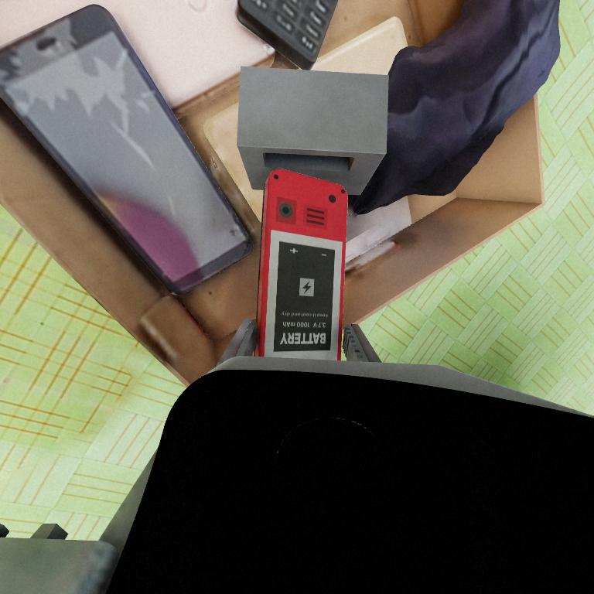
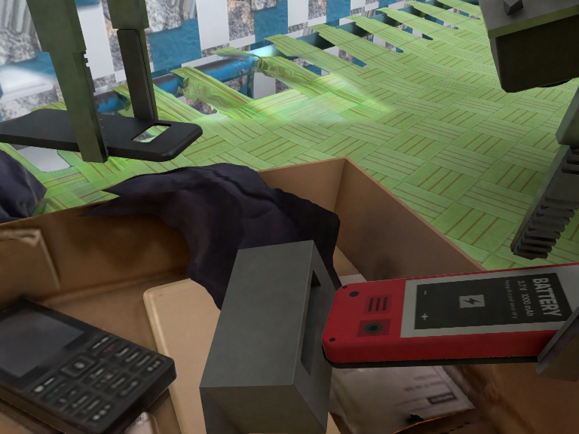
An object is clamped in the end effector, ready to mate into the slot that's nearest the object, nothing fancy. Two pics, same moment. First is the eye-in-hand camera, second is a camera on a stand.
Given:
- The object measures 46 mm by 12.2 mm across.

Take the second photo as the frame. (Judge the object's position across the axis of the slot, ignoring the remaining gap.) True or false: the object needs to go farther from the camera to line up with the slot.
False
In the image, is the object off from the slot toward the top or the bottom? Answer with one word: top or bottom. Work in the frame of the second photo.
bottom
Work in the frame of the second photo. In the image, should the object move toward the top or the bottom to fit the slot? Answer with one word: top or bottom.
top
